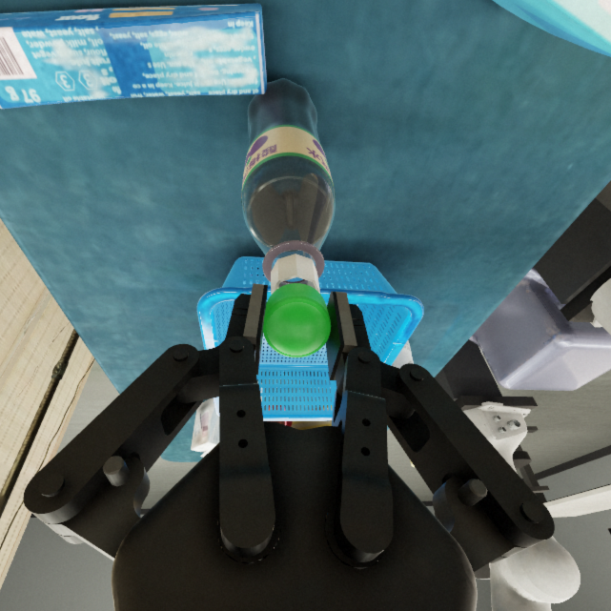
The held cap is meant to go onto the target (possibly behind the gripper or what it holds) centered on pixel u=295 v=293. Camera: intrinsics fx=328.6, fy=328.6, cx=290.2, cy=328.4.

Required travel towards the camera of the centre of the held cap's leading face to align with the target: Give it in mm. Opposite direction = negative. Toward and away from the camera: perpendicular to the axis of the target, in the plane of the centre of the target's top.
2

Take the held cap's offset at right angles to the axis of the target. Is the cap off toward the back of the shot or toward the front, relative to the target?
Toward the back

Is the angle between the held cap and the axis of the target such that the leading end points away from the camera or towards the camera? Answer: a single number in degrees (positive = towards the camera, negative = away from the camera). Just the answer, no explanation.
-26

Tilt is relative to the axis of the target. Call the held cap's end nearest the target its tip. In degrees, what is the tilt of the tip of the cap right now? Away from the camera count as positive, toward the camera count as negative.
+26°
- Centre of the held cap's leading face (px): [295, 312]
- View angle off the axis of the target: 46°
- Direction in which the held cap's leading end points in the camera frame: [-0.01, -0.45, 0.90]
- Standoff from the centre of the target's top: 11 mm
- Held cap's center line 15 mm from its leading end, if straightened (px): [297, 337]
